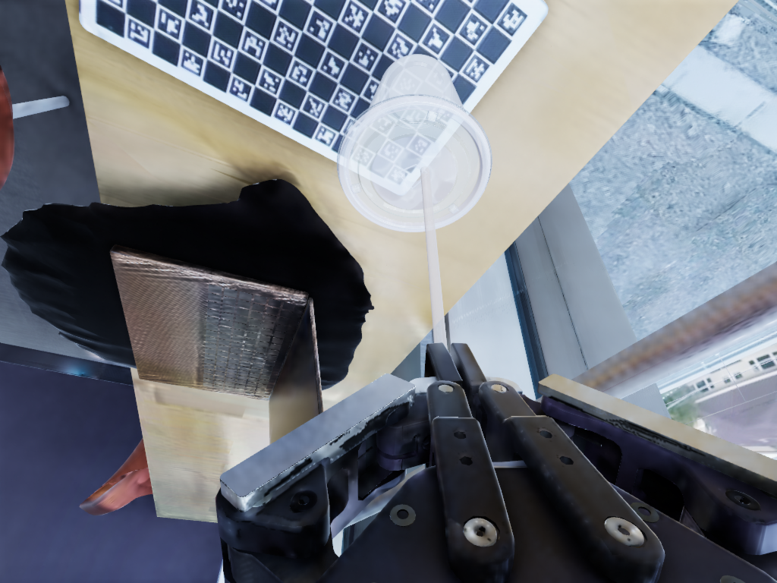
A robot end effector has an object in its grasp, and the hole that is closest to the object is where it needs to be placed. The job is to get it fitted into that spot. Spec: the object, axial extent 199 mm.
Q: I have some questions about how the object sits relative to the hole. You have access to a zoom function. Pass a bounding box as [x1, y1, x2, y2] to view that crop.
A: [380, 120, 480, 220]
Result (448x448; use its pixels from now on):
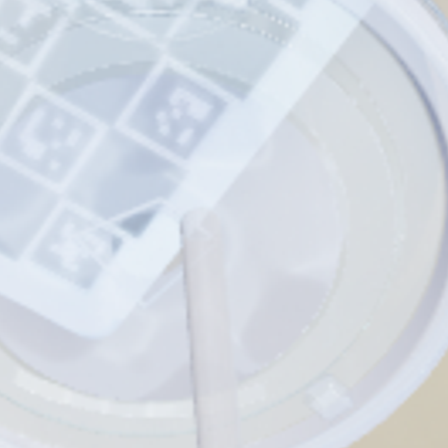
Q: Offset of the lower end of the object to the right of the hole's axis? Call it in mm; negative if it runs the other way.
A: 8.6
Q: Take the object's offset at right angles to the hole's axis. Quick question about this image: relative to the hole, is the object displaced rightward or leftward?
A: It's displaced rightward.
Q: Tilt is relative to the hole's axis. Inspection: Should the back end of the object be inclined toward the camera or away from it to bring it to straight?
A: The back end should be inclined 5.5° toward the camera.
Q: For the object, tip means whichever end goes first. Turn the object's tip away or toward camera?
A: away
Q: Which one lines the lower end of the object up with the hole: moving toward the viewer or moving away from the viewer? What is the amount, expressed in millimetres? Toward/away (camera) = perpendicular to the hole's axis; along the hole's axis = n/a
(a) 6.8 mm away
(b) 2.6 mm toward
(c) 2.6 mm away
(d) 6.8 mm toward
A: a
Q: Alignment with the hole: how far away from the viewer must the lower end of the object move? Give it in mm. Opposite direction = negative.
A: 6.8
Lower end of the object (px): (200, 224)
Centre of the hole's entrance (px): (141, 253)
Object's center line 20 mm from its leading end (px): (208, 319)
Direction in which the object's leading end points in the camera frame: [-0.01, -0.83, 0.56]
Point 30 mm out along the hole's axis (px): (143, 381)
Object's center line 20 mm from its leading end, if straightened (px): (204, 308)
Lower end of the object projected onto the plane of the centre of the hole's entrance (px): (199, 209)
